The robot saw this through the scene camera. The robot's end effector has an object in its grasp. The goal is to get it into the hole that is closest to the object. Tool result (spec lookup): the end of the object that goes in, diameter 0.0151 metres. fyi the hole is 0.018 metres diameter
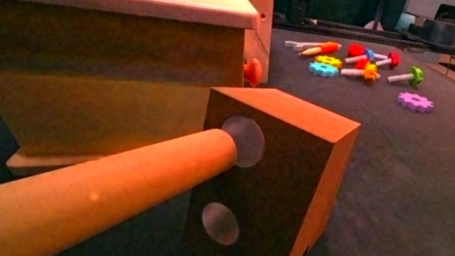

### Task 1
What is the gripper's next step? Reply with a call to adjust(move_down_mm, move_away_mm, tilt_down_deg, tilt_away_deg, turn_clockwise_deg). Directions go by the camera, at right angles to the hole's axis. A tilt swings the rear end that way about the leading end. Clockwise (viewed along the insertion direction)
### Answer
adjust(-0.3, -6.6, -3, -3, 0)
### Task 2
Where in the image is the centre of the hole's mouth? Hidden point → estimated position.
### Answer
(240, 142)
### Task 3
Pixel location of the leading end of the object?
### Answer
(223, 148)
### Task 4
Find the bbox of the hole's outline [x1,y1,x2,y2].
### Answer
[219, 116, 263, 167]
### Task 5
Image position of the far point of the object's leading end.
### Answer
(209, 152)
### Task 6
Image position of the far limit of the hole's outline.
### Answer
(221, 148)
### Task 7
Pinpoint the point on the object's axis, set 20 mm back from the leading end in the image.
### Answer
(171, 168)
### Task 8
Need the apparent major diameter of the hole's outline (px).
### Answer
53
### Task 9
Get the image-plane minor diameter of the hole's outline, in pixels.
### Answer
42
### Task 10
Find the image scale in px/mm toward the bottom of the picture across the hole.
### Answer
2.9
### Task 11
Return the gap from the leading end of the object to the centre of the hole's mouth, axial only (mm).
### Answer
1.5
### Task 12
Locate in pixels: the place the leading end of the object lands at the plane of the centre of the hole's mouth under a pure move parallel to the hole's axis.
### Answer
(226, 147)
